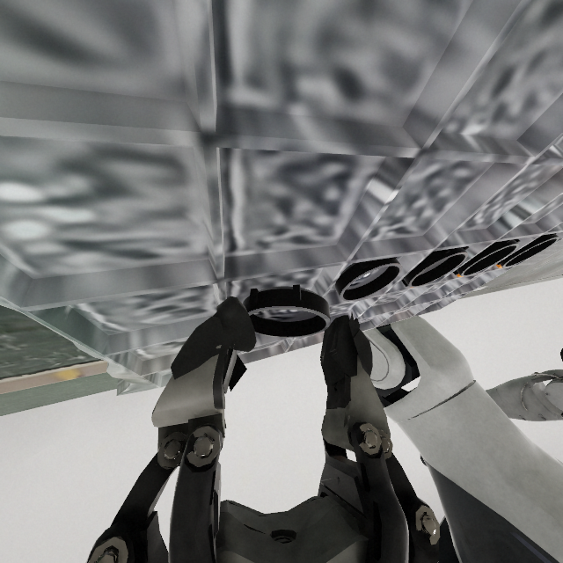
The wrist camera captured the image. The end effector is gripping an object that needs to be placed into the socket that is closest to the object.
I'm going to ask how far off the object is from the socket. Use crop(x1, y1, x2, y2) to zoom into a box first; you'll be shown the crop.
crop(180, 140, 450, 410)
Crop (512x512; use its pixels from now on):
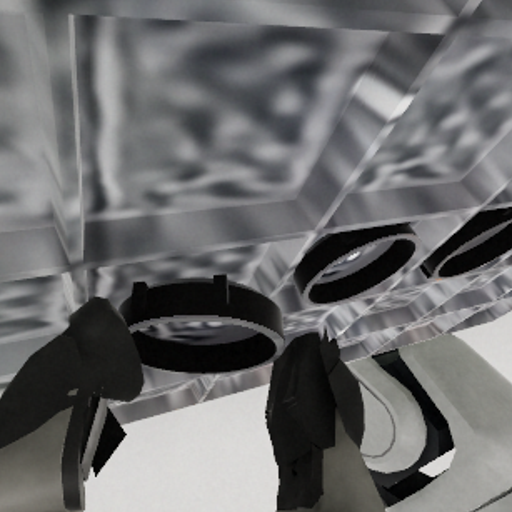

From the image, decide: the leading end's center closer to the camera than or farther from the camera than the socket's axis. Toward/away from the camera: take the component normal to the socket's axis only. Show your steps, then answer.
Leading end at (199, 311), socket at (189, 301)
Gap along the axis ≈ 9.2 mm
Pushed straight in, it lands at (189, 285)
Its miss has a component of 15.2 px closer to the camera
Scale that way ≈ 1.42 px/mm
Offset = 15.2 / 1.42 = 10.7 mm
Final answer: Closer

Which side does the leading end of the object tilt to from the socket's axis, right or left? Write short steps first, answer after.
Leading end at (199, 311)
10 mm back along its center line: (198, 344)
If it were straight, that would be at (210, 342)
The difference has a component of 11.5 px left
At about 3.57 px/mm, that's 11.5 / 3.57 = 3.2 mm
Its back end leans asin(3.2 / 10) = 19° that way, so its leading end points right
Final answer: Right
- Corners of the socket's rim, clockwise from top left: (83, 269), (310, 236), (253, 320), (88, 356)
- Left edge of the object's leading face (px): (126, 315)
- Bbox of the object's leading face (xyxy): [123, 274, 275, 338]
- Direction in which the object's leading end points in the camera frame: [0.02, -0.86, 0.51]
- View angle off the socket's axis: 64 degrees
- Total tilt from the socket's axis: 19 degrees
